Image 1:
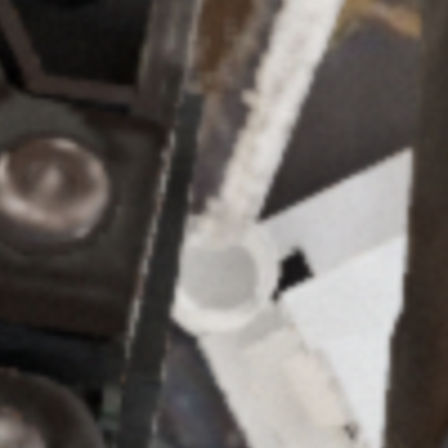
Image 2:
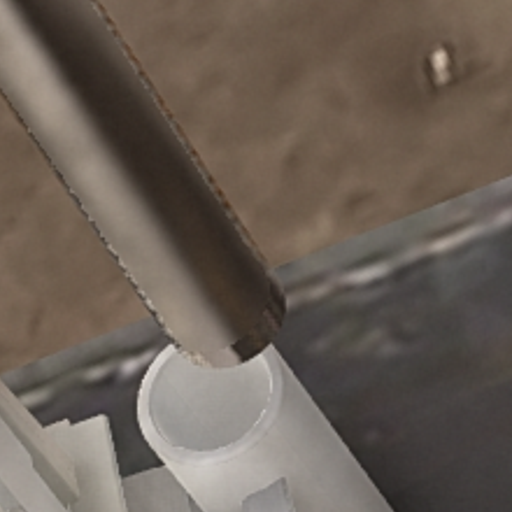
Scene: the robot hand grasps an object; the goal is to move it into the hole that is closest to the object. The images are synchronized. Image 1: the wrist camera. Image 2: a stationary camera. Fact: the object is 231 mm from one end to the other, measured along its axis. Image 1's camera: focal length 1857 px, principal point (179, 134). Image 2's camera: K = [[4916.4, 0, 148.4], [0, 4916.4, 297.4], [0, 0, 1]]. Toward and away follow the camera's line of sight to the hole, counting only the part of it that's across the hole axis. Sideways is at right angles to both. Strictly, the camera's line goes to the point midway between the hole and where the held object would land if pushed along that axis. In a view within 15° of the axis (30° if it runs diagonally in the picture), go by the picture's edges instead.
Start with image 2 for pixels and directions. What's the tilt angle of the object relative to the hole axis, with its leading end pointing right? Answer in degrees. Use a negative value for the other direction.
-1.2
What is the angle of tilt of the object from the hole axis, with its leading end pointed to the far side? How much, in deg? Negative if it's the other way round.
1.6
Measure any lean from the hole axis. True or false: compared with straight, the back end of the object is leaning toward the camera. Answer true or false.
true
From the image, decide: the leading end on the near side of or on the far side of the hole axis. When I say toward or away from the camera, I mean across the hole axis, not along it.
Near side
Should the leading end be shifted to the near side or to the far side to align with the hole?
Far side
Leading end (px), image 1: (212, 204)
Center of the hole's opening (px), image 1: (222, 266)
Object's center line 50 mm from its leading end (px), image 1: (225, 150)
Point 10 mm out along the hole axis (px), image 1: (224, 261)
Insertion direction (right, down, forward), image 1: [-0.01, 0.16, 0.99]
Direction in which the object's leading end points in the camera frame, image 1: [-0.02, 0.19, 0.98]
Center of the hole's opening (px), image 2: (209, 393)
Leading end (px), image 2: (226, 312)
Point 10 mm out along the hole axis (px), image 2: (182, 358)
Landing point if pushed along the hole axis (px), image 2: (277, 381)
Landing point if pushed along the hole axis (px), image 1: (209, 217)
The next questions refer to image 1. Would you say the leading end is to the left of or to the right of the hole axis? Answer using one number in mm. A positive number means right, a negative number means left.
-2
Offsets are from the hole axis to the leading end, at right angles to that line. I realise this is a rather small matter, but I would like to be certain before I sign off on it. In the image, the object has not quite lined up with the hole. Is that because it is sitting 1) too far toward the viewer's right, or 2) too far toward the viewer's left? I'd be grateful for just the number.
2
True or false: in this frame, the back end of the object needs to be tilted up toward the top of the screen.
False
